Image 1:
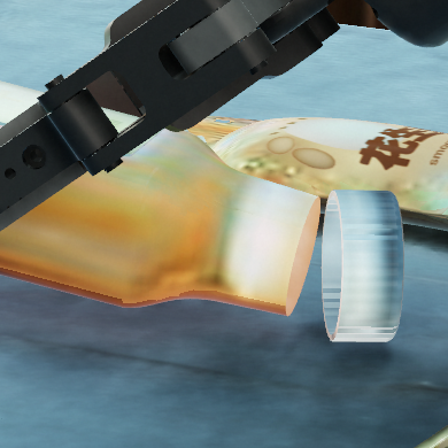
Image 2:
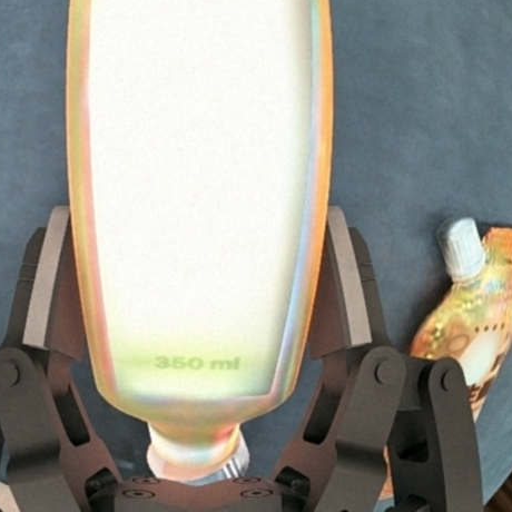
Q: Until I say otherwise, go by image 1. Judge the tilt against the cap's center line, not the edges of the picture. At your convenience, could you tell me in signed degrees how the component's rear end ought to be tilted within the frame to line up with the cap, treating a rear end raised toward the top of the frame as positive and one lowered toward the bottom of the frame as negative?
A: -14°
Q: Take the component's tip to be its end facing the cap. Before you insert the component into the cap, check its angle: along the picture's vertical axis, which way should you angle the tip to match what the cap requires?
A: Up
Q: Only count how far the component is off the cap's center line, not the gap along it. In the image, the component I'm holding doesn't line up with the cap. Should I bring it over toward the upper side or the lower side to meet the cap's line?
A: lower
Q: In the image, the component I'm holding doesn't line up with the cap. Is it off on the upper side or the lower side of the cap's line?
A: upper
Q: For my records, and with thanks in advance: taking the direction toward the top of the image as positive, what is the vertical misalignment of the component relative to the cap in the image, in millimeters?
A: +2.3 mm
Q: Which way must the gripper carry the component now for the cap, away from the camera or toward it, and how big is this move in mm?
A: Toward the camera, 2.1 mm.
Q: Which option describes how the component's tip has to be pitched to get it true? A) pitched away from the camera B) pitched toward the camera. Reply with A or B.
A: A
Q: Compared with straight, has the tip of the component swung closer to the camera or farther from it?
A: closer
